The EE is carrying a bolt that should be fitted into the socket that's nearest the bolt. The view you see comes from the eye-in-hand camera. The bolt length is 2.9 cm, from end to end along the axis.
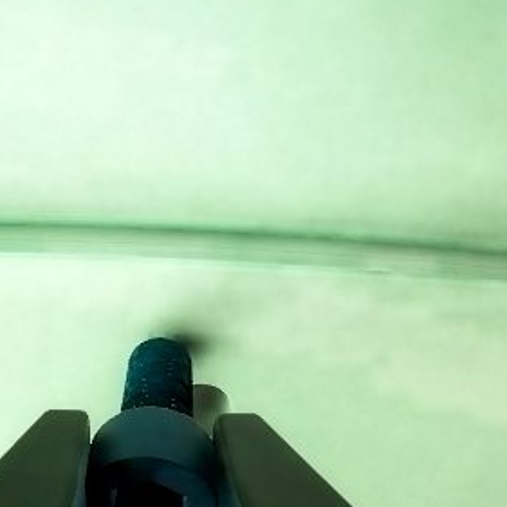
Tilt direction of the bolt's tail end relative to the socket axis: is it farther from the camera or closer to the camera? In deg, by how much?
0°
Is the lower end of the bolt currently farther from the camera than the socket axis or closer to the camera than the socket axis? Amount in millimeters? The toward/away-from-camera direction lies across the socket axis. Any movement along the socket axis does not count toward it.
10 mm closer
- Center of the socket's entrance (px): (200, 412)
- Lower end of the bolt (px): (160, 363)
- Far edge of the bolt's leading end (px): (160, 390)
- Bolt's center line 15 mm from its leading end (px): (154, 429)
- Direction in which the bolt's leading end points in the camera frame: [0.04, -0.43, 0.90]
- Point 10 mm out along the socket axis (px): (202, 454)
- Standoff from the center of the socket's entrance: 3 mm
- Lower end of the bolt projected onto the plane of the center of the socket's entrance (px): (161, 352)
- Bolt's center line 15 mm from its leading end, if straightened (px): (156, 429)
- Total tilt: 1°
